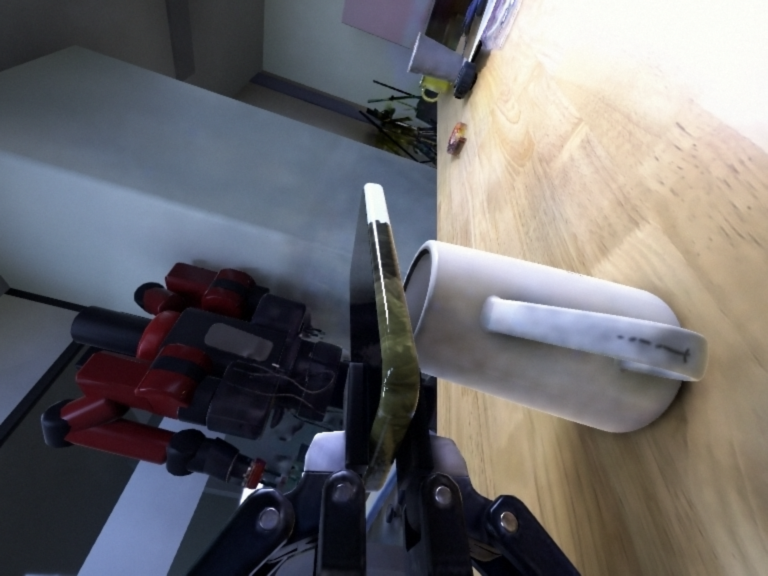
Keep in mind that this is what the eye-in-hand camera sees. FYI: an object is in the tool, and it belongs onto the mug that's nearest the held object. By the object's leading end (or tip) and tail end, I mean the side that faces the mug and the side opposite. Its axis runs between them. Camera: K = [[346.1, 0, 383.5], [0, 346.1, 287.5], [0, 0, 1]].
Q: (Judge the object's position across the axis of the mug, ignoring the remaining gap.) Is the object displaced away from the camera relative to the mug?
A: No
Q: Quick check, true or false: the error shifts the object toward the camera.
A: True
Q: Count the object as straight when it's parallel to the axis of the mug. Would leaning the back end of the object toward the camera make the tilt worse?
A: Yes
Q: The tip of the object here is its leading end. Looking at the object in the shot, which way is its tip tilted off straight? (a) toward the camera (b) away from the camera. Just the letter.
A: b
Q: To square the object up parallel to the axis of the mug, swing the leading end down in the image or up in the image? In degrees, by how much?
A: Down, 11°
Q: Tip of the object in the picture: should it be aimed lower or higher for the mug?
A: lower
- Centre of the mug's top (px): x=409, y=300
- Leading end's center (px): x=383, y=306
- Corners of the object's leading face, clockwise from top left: x=383, y=181, x=429, y=389, x=383, y=496, x=366, y=275
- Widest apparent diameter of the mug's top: 128 px
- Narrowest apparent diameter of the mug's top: 29 px
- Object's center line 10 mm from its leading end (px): x=363, y=305
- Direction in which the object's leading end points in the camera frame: [0.98, 0.09, 0.18]
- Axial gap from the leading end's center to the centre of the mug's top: 14.9 mm
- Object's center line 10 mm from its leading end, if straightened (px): x=364, y=301
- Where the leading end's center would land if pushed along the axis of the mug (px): x=411, y=314
